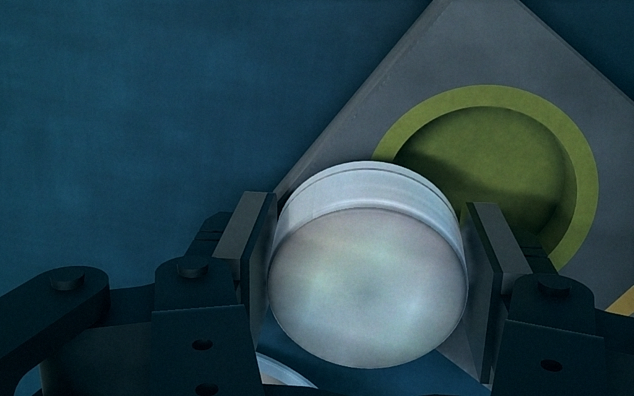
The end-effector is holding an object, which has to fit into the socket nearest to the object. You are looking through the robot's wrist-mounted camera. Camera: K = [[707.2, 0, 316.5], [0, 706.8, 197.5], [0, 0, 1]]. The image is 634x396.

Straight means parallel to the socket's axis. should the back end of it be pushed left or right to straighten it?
right

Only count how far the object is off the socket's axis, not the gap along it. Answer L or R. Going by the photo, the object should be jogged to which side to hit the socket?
R

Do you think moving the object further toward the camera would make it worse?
No

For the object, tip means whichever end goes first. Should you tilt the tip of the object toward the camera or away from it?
away
